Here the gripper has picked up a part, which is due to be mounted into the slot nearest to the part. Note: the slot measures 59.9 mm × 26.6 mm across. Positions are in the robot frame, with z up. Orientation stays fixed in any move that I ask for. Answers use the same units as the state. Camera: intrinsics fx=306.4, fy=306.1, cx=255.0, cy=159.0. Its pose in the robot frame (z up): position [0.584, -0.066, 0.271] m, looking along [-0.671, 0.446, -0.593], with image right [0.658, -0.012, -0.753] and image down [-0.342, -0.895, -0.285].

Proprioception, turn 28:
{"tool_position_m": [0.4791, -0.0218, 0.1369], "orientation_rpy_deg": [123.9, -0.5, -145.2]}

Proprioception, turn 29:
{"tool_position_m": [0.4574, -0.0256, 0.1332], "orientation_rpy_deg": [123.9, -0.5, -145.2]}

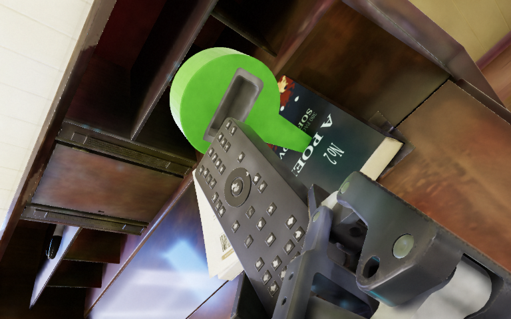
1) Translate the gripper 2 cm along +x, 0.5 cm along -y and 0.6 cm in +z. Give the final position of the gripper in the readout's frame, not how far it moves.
[0.4774, -0.0306, 0.1392]
